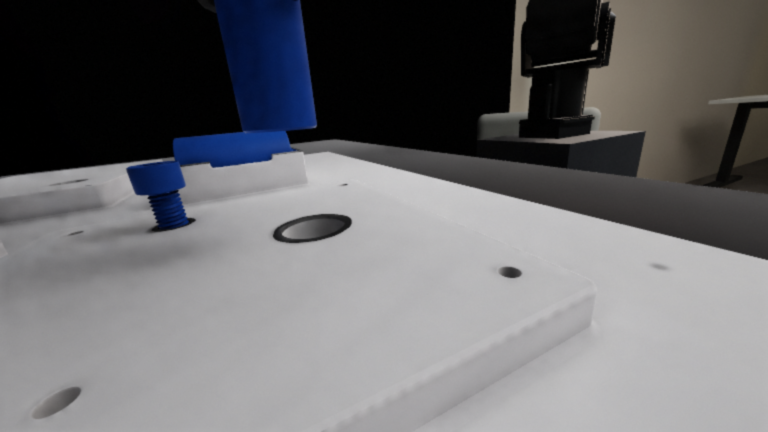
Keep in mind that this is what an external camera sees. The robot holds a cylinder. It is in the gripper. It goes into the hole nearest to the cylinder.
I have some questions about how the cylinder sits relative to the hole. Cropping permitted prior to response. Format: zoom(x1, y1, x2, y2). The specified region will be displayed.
zoom(90, 0, 450, 360)
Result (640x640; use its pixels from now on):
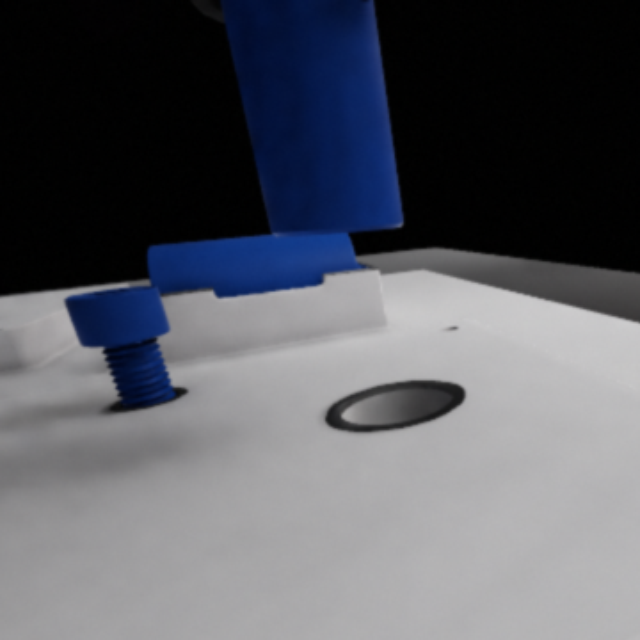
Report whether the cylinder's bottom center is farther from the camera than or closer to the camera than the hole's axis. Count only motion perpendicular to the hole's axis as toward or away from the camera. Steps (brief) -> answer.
Bottom at (340, 231), hole at (397, 402)
Gap along the axis ≈ 25.9 mm
Pushed straight in, it lands at (375, 416)
Its miss has a component of 9.9 px closer to the camera
Scale that way ≈ 2.25 px/mm
Offset = 9.9 / 2.25 = 4.4 mm
Answer: closer
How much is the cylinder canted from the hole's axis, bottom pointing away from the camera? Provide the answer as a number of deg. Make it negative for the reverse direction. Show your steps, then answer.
Bottom at (340, 231)
20 mm back along its center line: (308, 52)
If it were straight, that would be at (306, 52)
The difference has a component of 0.5 px closer to the camera
At about 2.7 px/mm, that's 0.5 / 2.7 = 0.2 mm
Its top leans asin(0.2 / 20) = 1° that way, so its bottom points farther from the camera
Answer: 1
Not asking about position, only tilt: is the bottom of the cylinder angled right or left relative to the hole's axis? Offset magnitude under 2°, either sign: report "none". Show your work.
Bottom at (340, 231)
20 mm back along its center line: (308, 52)
If it were straight, that would be at (306, 52)
The difference has a component of 2.7 px right
At about 9.14 px/mm, that's 2.7 / 9.14 = 0.3 mm
Its top leans asin(0.3 / 20) = 1° that way, so its bottom points left
Answer: none
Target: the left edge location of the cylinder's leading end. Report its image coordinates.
(272, 236)
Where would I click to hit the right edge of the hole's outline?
(452, 392)
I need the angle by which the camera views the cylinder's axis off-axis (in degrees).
89
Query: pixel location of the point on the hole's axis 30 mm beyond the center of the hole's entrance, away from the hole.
(361, 196)
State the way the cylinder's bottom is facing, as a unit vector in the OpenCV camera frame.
[0.07, 0.94, 0.33]
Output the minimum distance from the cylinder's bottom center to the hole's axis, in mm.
5.6
